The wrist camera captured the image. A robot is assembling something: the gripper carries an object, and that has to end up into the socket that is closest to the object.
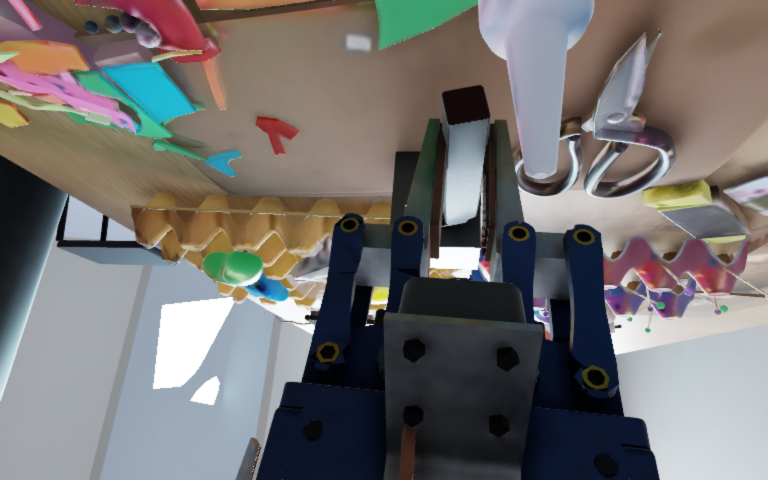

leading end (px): (452, 216)
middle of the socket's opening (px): (427, 217)
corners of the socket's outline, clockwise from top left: (404, 204), (452, 205), (451, 229), (402, 228)
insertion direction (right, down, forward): [0.15, 0.34, 0.93]
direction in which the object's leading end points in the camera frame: [0.13, 0.23, 0.96]
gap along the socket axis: 0.0030 m
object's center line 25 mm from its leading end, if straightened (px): (452, 198)
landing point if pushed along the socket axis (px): (453, 217)
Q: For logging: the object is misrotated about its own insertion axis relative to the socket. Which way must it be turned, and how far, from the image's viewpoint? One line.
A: clockwise 13.4 degrees
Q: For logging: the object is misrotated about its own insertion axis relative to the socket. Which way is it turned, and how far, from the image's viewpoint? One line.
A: counterclockwise 13.4 degrees
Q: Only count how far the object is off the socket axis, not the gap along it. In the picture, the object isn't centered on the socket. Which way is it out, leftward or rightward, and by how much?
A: Rightward, 15.3 mm
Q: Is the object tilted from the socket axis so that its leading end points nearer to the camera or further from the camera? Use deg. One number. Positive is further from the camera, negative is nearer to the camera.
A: 6.4
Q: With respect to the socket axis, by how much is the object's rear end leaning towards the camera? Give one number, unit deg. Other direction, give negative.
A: 6.4
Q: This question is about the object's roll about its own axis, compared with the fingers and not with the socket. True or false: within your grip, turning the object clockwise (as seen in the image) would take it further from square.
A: False
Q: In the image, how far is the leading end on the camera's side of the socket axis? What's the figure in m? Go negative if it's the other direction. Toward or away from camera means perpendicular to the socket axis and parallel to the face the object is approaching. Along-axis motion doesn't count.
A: 0.0022
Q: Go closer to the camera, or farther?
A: Farther.
